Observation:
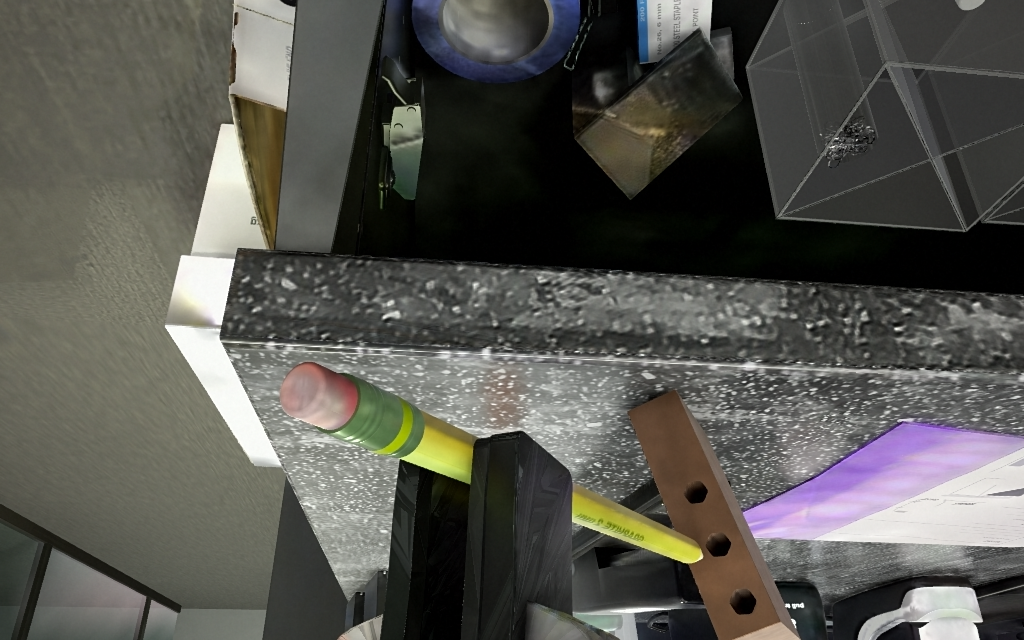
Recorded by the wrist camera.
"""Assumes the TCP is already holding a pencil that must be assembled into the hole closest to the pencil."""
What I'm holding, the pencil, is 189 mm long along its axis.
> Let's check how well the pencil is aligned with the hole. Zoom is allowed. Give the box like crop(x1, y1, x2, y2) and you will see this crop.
crop(650, 500, 750, 600)
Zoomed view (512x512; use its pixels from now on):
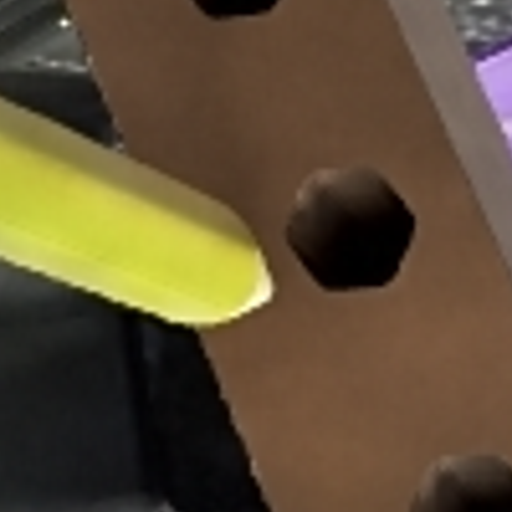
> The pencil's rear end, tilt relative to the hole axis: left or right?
left
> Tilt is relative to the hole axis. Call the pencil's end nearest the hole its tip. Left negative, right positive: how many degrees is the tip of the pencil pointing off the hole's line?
2°
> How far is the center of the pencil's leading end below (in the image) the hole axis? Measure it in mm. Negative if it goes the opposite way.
+3.5
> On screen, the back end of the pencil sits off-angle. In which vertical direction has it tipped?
Down
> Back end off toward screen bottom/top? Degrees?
Toward screen bottom, 5°
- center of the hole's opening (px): (349, 228)
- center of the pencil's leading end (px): (271, 292)
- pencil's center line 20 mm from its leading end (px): (185, 255)
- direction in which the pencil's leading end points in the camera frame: [0.45, 0.36, 0.82]
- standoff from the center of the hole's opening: 0.3 mm
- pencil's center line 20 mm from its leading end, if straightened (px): (196, 226)
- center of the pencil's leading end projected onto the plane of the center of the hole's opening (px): (272, 293)
